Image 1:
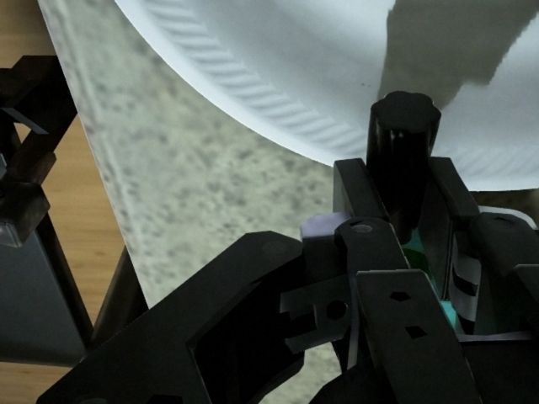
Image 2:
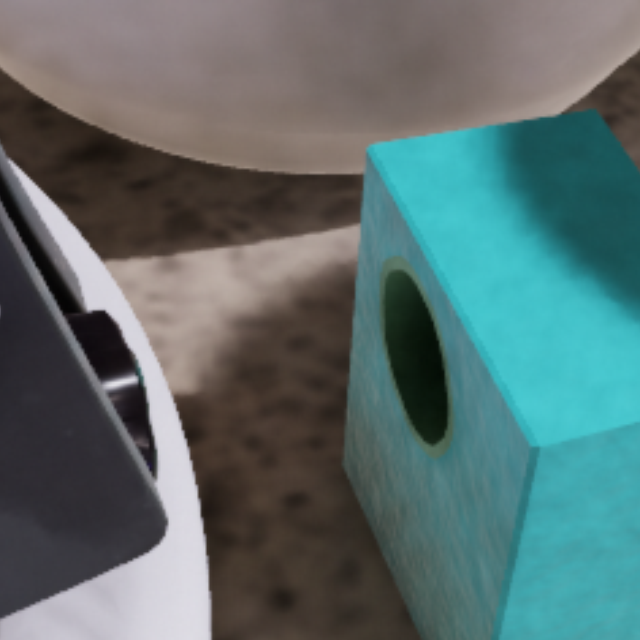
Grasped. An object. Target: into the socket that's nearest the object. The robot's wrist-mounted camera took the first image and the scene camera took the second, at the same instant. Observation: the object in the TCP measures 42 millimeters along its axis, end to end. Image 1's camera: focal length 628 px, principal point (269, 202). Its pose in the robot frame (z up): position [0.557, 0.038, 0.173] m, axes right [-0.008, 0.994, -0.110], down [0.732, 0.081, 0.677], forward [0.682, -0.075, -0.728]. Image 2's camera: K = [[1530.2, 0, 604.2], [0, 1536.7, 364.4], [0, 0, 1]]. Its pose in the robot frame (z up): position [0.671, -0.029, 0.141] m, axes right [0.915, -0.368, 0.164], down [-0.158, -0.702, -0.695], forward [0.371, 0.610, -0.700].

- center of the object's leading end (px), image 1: (386, 228)
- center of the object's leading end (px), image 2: (137, 408)
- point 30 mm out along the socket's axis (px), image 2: (95, 427)
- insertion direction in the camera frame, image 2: [0.89, -0.21, 0.41]

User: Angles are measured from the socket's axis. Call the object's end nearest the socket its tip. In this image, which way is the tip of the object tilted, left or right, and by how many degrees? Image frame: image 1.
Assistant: Left, 2 degrees

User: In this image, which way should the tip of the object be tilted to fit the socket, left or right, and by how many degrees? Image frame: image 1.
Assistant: Right, 2 degrees
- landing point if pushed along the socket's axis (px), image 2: (457, 338)
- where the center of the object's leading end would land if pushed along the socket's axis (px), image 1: (381, 291)

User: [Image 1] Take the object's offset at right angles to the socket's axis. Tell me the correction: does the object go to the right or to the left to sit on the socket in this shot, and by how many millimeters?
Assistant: To the right, 7.2 millimeters

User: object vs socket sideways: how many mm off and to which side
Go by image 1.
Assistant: 7.2 mm, left

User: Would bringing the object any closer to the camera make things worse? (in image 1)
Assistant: Yes

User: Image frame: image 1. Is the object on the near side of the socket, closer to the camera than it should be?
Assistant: Yes
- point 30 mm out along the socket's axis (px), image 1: (416, 198)

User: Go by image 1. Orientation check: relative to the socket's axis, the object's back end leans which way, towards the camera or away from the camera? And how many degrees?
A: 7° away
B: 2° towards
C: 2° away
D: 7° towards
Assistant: B

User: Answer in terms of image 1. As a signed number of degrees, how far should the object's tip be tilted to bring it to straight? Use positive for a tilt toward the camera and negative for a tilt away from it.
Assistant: +2°
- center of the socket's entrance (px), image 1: (407, 267)
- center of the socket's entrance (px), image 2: (414, 357)
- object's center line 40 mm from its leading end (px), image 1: (401, 114)
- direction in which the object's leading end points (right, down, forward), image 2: [0.89, -0.16, 0.43]

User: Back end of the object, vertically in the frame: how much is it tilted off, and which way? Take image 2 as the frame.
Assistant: 3°, up
